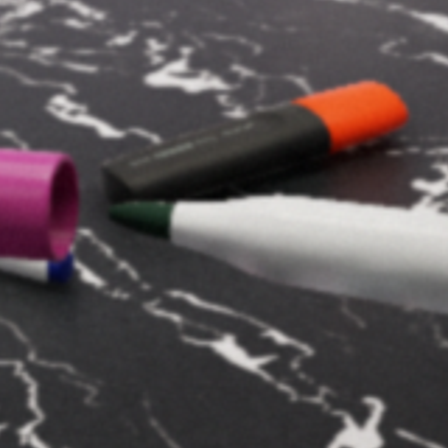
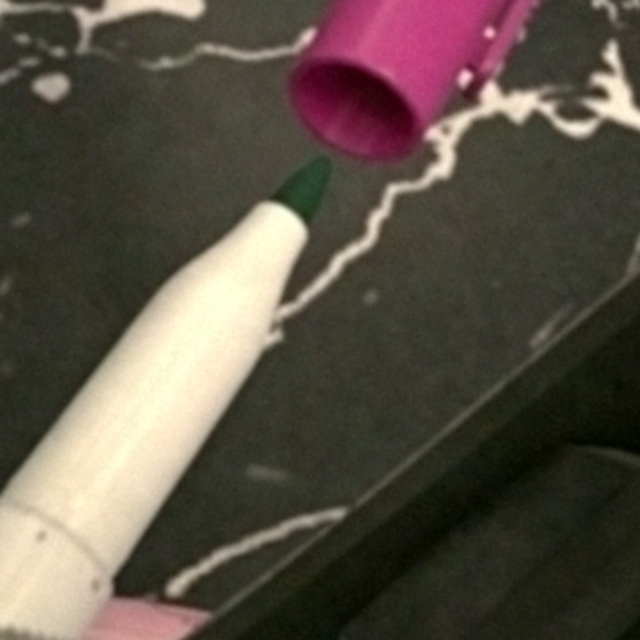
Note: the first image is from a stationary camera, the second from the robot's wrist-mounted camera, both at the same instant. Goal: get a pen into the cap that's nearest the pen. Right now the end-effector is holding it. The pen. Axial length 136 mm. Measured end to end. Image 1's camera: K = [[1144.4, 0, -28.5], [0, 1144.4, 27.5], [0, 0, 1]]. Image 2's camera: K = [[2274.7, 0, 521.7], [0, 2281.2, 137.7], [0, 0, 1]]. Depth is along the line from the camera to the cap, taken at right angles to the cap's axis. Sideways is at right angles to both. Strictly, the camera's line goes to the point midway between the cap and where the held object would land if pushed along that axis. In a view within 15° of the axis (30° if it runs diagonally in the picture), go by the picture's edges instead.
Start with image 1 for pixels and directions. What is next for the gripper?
Tilt the pen's back end 4° toward the top of the picture and 3° further from the camera, pivoting on its leading end. Then push it straight in.
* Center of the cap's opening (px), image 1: (63, 207)
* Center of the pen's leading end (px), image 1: (108, 212)
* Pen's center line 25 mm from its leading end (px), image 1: (374, 252)
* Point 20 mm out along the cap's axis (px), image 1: (268, 224)
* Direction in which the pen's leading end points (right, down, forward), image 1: [-0.90, -0.07, 0.44]
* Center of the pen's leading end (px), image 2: (328, 157)
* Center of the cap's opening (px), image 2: (354, 110)
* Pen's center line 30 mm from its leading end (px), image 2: (99, 477)
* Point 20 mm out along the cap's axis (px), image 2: (234, 316)
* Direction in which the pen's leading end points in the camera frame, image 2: [0.43, -0.67, 0.60]
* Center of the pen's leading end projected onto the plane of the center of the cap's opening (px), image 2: (354, 112)
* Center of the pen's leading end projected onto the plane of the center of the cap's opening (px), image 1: (63, 209)
